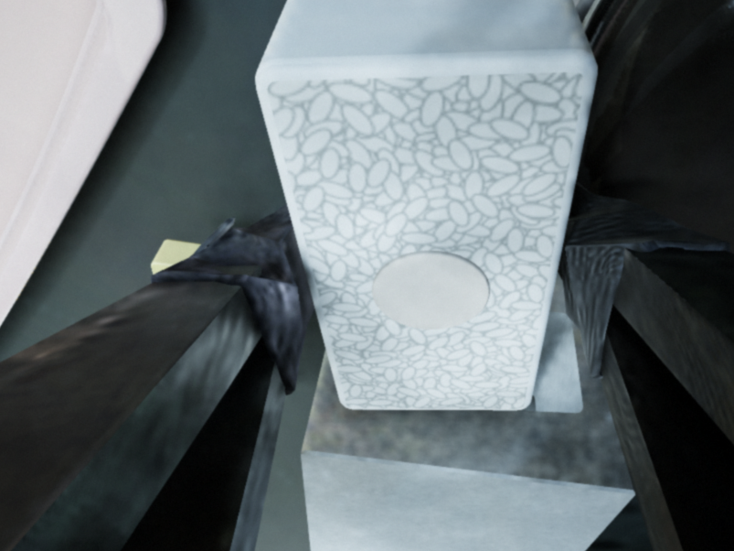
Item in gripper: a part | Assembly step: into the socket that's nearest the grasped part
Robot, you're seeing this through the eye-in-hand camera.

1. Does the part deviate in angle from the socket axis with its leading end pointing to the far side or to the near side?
far side

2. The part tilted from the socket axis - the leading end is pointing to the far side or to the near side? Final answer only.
far side

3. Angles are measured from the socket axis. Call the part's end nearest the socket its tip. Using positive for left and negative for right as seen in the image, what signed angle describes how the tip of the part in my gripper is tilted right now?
-8°

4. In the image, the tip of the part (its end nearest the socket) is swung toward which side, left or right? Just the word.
right

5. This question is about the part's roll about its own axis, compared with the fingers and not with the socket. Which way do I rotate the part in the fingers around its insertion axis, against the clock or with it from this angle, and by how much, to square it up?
Against the clock, 2°

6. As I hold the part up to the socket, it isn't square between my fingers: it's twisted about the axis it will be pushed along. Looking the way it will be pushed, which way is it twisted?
Clockwise

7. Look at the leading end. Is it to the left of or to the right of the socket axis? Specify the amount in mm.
left, 10.4 mm

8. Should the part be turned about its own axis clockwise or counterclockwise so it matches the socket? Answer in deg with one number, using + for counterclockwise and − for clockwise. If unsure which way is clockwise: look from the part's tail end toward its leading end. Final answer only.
-3

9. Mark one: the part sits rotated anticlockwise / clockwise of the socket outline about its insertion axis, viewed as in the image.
anticlockwise

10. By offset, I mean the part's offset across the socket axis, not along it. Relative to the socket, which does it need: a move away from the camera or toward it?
away

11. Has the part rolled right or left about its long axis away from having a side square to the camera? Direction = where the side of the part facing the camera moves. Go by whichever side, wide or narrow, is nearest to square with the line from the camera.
left
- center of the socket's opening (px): [489, 350]
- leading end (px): [436, 361]
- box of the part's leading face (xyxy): [344, 315, 529, 413]
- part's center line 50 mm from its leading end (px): [427, 161]
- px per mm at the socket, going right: 4.3
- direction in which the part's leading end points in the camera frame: [0.05, 0.68, 0.73]
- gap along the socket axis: 11.0 mm
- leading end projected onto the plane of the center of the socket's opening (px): [430, 390]
